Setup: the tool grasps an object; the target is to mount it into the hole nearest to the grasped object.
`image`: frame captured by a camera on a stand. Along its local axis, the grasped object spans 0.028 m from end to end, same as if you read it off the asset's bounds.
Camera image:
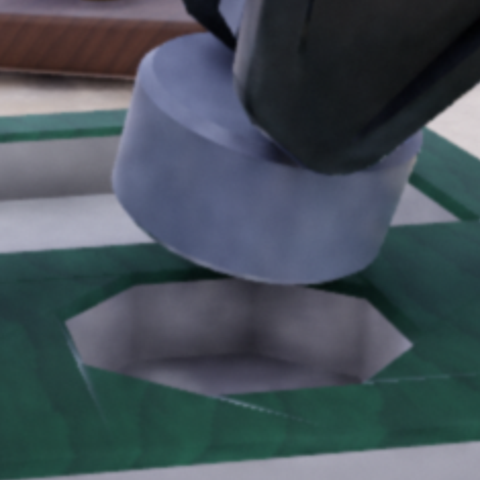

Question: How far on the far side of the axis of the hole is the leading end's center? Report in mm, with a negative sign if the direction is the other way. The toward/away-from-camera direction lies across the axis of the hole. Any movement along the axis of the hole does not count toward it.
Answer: 11

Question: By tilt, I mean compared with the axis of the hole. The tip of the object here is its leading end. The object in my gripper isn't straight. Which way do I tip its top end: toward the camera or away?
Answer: Away from the camera.

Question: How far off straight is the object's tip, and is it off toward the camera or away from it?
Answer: 10°, away from the camera

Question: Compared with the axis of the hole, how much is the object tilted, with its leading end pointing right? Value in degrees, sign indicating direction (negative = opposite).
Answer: -14
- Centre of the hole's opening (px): [234, 322]
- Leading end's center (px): [243, 214]
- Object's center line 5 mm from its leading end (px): [259, 167]
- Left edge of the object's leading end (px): [109, 183]
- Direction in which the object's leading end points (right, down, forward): [-0.17, 0.75, 0.64]
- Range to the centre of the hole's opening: 13.3 cm
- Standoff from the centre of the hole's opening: 7 mm
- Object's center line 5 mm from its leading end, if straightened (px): [246, 162]
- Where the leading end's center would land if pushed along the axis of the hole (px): [240, 282]
